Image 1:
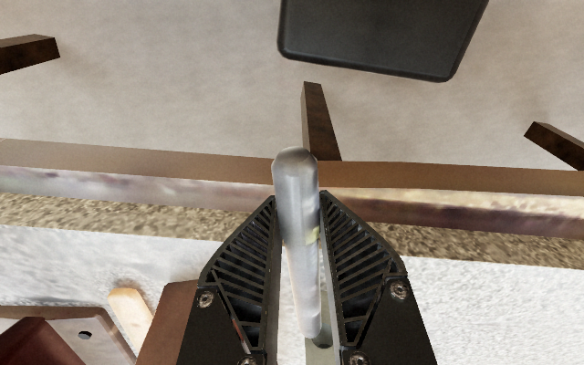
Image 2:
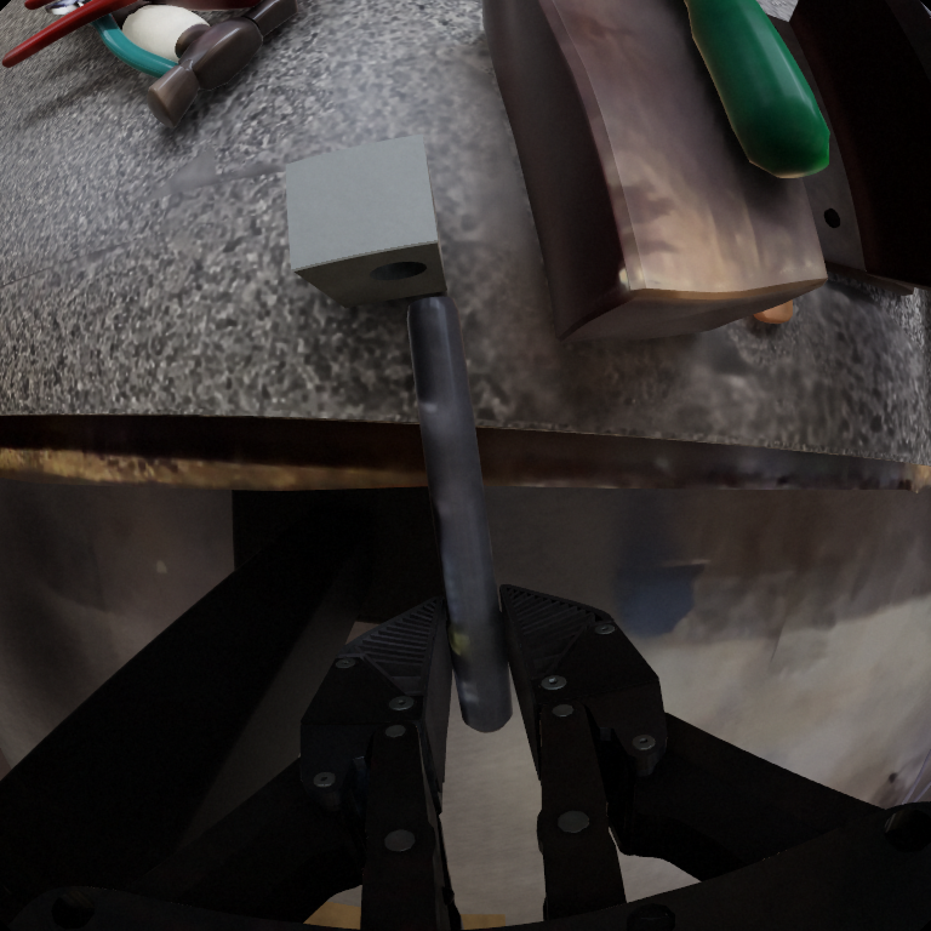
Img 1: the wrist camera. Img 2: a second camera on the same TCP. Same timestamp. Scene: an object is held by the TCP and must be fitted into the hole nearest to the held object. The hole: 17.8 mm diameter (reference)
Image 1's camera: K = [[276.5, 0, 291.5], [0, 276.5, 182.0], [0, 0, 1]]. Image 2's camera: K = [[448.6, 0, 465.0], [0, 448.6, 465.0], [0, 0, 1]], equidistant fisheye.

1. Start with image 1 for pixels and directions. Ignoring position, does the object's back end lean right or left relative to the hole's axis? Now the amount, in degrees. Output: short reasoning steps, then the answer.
Leading end at (310, 327)
50 mm back along its center line: (306, 288)
If it were straight, that would be at (305, 283)
The difference has a component of 0.7 px right
At about 1.71 px/mm, that's 0.7 / 1.71 = 0.4 mm
Its back end leans asin(0.4 / 50) = 0° that way
Answer: 0°
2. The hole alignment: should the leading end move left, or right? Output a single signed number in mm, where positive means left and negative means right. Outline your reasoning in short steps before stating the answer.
Leading end at (310, 327), hole at (323, 335)
Gap along the axis ≈ 11.9 mm
Pushed straight in, it lands at (311, 336)
Its miss has a component of 12.3 px left
Scale that way ≈ 1.4 px/mm
Offset = 12.3 / 1.4 = 8.8 mm
Answer: -8.8
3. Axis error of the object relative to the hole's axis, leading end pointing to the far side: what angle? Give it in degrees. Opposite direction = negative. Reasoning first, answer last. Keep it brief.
If it were straight, the object would be seen about 28° from end-on
It's seen about 24° from end-on
Its back end leans 28 - 24 = 4° to the near side, so its leading end points to the far side
Answer: 4
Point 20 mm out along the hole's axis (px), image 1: (322, 320)
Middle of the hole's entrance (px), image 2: (398, 271)
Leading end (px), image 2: (431, 303)
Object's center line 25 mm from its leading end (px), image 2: (441, 383)
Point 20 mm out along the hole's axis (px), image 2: (406, 333)
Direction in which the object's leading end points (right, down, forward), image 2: [-0.13, -0.99, -0.08]
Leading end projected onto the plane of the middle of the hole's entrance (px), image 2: (426, 266)
